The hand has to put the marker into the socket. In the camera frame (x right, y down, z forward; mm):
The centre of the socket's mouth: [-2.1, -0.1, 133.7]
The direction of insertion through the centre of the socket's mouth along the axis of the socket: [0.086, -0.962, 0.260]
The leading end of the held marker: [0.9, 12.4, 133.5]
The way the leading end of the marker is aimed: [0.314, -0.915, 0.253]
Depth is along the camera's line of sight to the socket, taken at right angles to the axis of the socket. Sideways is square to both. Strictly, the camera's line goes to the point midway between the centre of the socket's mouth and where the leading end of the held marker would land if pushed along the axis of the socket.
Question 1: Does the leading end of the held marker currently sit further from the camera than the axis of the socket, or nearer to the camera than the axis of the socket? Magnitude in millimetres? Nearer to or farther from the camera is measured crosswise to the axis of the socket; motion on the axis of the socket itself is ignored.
3 mm further
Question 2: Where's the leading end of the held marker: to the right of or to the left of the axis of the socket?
right
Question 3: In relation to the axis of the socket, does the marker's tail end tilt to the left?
yes
